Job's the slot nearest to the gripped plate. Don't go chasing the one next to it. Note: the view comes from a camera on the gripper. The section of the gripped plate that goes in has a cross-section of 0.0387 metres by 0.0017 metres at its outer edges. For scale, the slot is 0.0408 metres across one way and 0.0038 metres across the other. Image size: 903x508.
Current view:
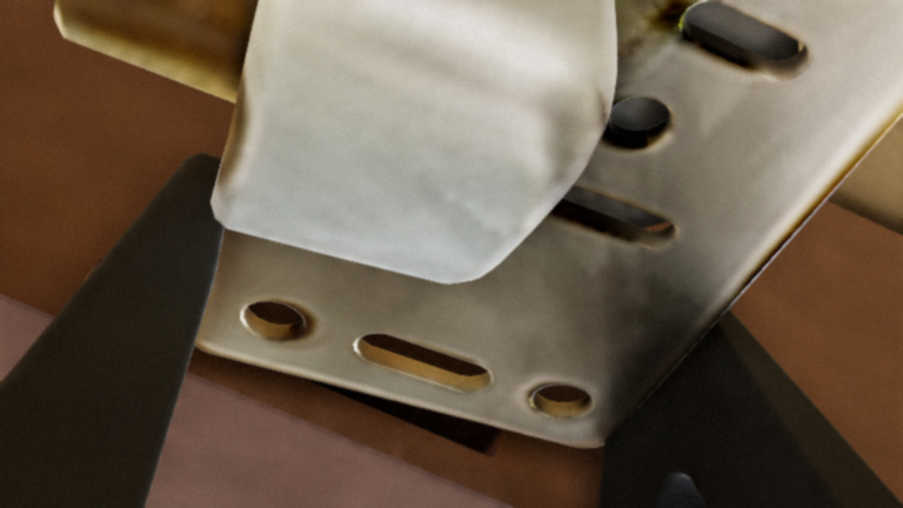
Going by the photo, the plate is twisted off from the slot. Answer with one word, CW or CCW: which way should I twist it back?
CW
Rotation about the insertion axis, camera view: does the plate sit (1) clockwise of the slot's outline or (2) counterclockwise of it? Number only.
2
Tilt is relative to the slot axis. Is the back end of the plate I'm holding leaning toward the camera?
Yes.
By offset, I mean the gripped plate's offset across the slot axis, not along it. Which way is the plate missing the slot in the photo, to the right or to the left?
It's missing it to the right.
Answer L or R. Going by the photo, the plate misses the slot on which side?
R
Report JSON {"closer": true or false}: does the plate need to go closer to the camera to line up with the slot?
{"closer": false}
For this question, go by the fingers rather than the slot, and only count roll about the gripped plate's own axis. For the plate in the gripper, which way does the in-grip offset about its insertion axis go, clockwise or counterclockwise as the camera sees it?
clockwise
